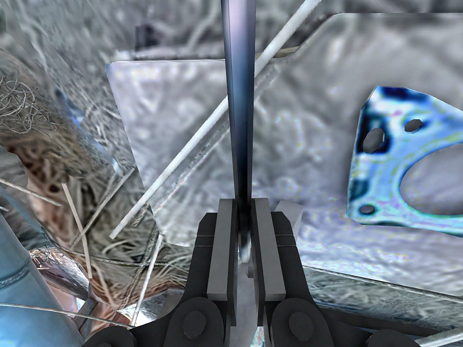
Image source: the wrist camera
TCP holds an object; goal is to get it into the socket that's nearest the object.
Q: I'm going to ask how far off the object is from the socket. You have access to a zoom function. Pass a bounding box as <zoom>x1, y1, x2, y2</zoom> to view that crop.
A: <zoom>200, 220, 300, 320</zoom>
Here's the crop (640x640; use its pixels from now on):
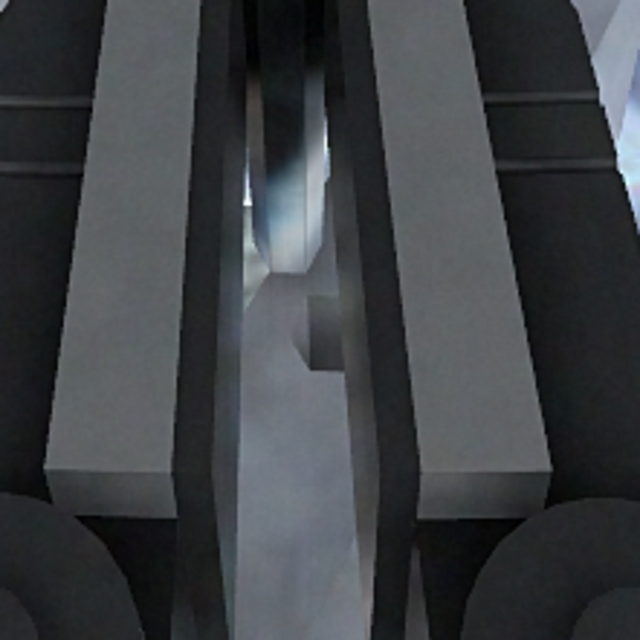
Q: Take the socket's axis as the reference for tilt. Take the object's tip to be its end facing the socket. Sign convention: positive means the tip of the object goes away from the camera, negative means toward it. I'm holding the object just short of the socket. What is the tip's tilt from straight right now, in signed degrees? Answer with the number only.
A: 10
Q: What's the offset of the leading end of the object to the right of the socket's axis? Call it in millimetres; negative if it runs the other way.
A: -3.5
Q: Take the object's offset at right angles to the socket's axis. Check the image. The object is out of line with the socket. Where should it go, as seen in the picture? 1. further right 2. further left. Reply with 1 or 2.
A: 1
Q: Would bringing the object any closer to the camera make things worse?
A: No
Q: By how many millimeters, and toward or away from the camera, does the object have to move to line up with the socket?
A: 7.3 mm toward the camera.
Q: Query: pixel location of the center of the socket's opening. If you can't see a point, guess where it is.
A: [331, 333]
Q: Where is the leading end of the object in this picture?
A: [287, 242]
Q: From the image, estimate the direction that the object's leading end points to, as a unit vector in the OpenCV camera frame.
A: [0.06, 0.69, 0.73]
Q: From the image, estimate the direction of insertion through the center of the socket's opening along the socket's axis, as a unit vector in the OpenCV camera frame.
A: [0.06, 0.80, 0.60]
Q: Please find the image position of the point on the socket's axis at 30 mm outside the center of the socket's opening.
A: [330, 111]
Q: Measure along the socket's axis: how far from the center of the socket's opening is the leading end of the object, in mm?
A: 1.4 mm
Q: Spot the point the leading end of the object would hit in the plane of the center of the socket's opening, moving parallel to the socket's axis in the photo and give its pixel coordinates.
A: [288, 251]
